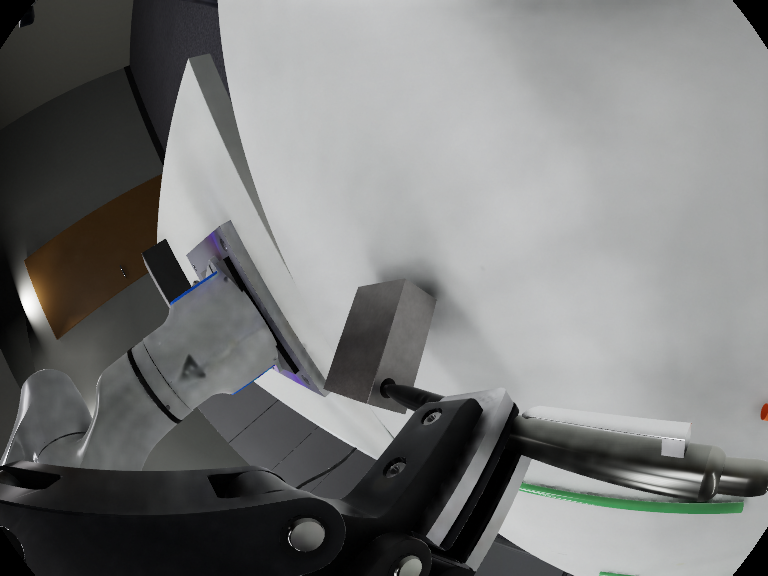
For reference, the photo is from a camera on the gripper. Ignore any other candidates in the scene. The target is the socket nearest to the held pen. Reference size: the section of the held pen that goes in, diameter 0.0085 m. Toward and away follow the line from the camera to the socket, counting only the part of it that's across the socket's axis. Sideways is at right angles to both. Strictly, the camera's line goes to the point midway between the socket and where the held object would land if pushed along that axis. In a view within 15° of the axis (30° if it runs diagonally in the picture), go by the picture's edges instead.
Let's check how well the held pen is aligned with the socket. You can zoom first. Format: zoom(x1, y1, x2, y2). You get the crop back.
zoom(350, 350, 450, 450)
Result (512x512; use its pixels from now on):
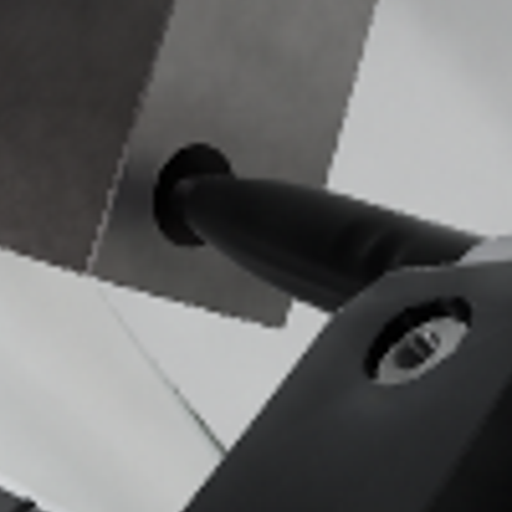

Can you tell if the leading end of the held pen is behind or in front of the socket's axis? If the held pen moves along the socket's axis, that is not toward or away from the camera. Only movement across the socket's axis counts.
in front

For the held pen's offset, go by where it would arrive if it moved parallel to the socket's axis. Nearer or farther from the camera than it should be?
nearer

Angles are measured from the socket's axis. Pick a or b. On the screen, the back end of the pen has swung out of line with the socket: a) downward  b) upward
a

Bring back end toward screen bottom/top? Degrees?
Toward screen top, 4°

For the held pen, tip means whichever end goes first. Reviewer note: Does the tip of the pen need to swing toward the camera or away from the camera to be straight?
The tip needs to swing 17° toward the camera.

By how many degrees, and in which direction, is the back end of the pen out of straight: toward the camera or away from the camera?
17°, toward the camera
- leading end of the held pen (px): [187, 196]
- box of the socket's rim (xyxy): [153, 143, 235, 247]
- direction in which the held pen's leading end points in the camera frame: [-0.37, 0.15, 0.92]
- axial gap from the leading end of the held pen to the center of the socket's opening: 1.3 mm
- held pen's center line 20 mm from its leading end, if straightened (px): [349, 232]
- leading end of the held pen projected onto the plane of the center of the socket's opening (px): [178, 194]
